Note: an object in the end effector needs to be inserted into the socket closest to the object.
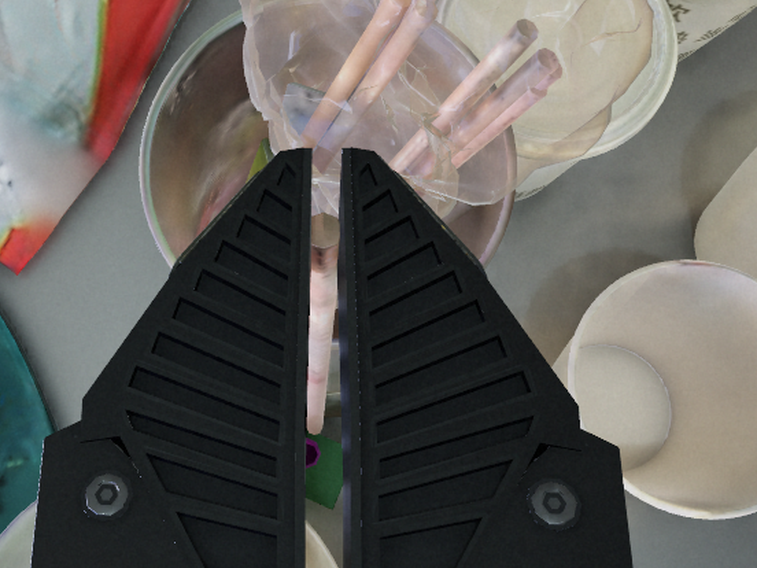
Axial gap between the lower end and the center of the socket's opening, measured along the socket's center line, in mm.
Can't tell exactly when looking along the axis: about 0 to 29 mm. A look from the side would settle it.
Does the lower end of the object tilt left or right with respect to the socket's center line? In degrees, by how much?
left, 1°
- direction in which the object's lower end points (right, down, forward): [0.04, 0.31, 0.95]
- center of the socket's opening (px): [305, 453]
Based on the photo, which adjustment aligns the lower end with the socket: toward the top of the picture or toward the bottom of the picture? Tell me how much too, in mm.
down, 8.9 mm
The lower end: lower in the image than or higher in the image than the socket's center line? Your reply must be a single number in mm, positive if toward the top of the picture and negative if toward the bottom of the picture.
8.9
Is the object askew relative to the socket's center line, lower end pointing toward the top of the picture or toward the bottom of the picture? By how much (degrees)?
down, 4°
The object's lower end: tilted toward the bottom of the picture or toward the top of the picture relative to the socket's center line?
down
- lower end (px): [314, 427]
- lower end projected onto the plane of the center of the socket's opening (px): [314, 428]
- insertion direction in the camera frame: [0.05, 0.25, 0.97]
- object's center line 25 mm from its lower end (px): [314, 417]
